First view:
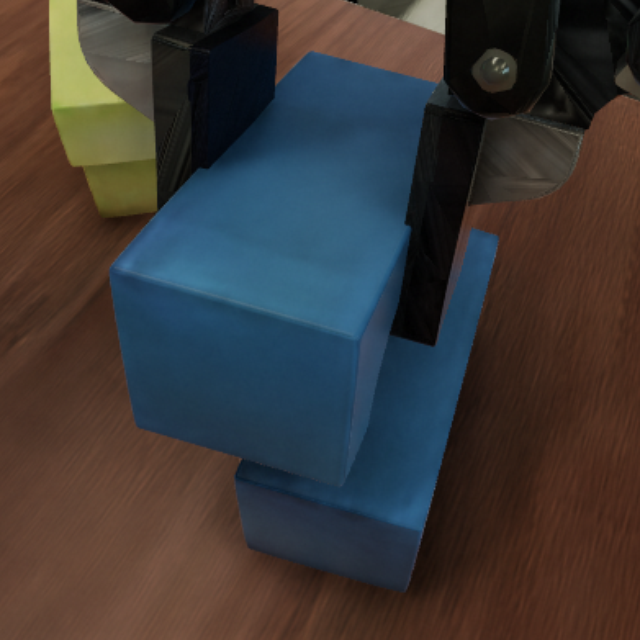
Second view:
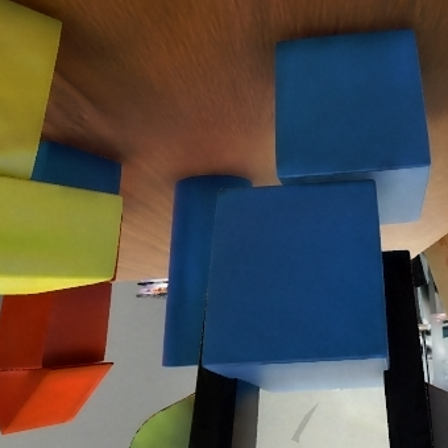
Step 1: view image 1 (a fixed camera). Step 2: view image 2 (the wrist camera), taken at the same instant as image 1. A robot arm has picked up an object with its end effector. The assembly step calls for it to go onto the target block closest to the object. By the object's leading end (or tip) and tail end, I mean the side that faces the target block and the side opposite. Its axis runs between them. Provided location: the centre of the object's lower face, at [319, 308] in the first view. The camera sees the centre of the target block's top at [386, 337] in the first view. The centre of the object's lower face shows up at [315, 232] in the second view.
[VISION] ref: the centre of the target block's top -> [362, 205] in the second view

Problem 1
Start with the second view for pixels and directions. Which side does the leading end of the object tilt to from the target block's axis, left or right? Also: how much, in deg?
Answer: Right, 1.3°
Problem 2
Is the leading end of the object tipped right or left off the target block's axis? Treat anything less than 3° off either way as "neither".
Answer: neither
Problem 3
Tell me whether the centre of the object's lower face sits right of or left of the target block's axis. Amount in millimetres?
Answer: Left, 11 mm
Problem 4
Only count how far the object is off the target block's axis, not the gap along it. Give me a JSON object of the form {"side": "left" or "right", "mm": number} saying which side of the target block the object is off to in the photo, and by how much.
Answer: {"side": "left", "mm": 11}
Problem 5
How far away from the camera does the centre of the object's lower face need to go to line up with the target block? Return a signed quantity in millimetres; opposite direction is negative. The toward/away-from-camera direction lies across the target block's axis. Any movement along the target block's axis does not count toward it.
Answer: -2
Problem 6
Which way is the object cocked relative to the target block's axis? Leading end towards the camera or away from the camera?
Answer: Away
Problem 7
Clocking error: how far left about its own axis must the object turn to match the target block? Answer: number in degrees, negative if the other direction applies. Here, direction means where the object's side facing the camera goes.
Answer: 1.2
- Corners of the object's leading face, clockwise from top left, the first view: [303, 186], [448, 225], [342, 490], [132, 429]
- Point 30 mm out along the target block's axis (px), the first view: [401, 214]
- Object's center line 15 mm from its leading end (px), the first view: [323, 237]
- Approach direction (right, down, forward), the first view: [-0.15, 0.65, 0.74]
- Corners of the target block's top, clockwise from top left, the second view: [272, 178], [434, 165], [420, 222], [317, 230]
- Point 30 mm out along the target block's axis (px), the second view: [373, 353]
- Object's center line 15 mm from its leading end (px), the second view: [315, 303]
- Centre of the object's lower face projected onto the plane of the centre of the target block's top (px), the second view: [314, 210]
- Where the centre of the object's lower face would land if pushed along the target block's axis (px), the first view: [319, 327]
